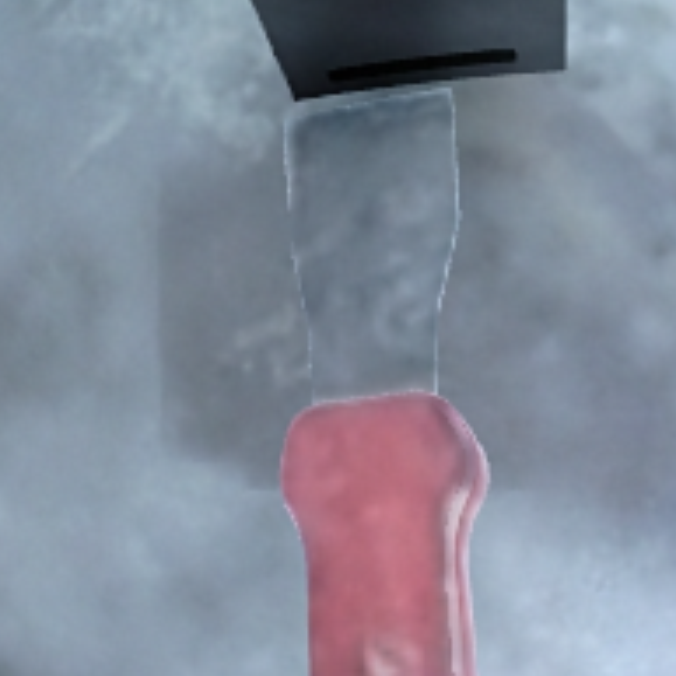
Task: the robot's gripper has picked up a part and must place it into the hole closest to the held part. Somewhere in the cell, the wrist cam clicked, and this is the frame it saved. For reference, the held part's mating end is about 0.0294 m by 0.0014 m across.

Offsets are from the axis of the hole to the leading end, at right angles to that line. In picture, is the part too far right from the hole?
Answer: No

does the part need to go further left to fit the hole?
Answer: no

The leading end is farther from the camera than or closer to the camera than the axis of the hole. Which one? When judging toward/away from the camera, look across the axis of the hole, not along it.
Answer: Farther

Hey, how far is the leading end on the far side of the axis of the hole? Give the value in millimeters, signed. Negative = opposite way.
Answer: 5.8

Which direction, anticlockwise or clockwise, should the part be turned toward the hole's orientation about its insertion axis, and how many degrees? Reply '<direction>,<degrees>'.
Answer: clockwise,6

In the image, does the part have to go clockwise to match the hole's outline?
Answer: Yes.

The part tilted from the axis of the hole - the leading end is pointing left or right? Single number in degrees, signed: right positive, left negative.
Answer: -1

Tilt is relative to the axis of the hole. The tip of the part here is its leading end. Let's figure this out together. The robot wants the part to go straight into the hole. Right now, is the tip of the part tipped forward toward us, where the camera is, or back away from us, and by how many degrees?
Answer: Forward toward us, 3 degrees.

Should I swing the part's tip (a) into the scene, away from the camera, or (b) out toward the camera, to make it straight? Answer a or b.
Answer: a

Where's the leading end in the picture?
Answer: (365,102)

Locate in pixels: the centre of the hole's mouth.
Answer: (421,64)

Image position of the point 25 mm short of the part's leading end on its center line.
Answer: (371,225)

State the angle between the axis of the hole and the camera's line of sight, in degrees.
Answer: 46

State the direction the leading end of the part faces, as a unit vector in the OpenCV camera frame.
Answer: [-0.03, -0.99, 0.15]

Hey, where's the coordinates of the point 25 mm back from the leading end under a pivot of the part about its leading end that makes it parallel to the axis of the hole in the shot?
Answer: (369,222)

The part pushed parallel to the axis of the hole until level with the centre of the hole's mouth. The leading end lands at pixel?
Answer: (365,89)
